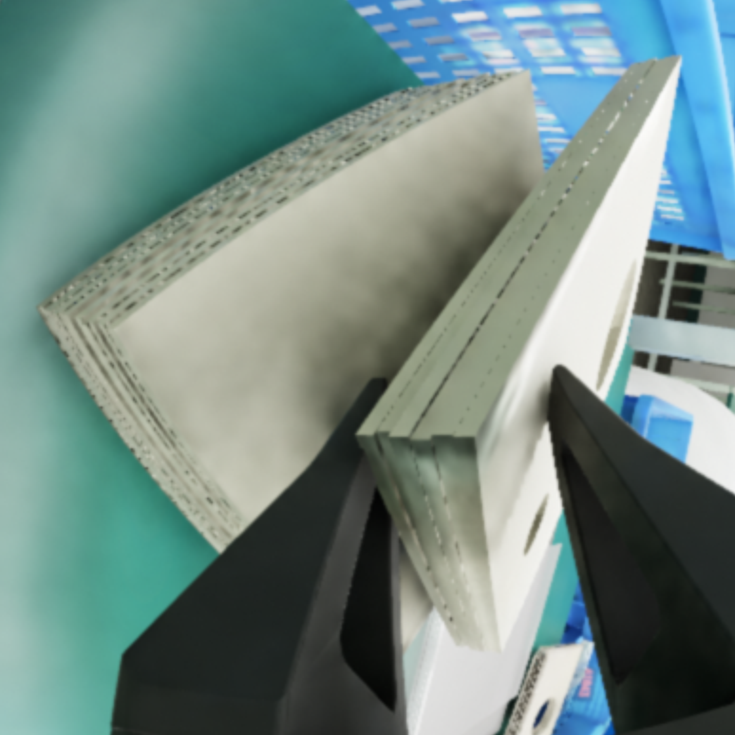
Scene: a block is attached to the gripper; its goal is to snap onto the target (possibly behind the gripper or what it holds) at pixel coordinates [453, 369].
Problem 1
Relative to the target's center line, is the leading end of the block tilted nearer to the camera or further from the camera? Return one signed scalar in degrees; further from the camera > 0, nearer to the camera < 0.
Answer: -12

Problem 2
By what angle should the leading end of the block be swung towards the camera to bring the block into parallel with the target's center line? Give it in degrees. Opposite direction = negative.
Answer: -12

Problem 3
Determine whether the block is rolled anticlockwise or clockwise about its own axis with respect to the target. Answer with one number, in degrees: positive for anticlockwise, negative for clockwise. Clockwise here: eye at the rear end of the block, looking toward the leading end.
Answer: +5

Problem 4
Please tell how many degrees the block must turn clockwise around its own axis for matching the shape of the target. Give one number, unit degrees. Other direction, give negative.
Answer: +5

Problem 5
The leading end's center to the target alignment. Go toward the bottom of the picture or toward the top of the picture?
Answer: down

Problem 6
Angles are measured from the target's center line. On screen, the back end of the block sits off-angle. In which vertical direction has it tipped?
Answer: Down

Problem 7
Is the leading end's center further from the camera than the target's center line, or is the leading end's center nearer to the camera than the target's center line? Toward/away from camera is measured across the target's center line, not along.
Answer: further

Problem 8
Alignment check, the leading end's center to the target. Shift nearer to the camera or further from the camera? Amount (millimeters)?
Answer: nearer, 15.5 mm

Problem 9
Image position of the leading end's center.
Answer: [542, 366]

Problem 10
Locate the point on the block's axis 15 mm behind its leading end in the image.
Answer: [583, 379]

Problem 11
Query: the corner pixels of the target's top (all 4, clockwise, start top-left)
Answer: [111, 328], [530, 67], [574, 378], [393, 670]

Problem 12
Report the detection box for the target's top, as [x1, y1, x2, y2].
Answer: [111, 67, 574, 670]

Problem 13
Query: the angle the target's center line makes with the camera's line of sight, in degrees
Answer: 58°

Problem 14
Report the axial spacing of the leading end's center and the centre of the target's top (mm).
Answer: 24.9 mm

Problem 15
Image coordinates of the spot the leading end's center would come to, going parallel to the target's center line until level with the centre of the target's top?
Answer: [480, 353]
